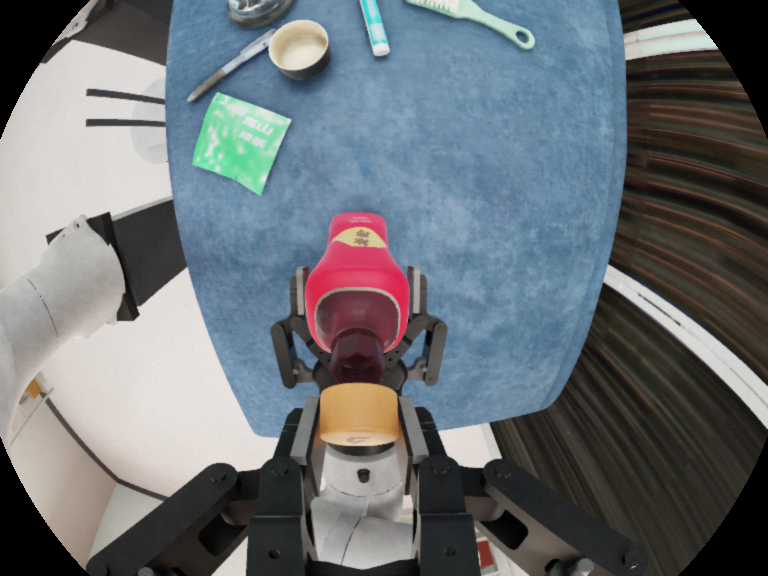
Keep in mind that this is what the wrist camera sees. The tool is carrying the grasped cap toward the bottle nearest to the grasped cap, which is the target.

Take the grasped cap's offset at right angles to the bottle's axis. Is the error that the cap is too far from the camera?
No
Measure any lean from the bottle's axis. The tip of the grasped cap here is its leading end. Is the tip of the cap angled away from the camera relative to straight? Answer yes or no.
no
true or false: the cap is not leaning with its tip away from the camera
true
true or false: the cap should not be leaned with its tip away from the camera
false
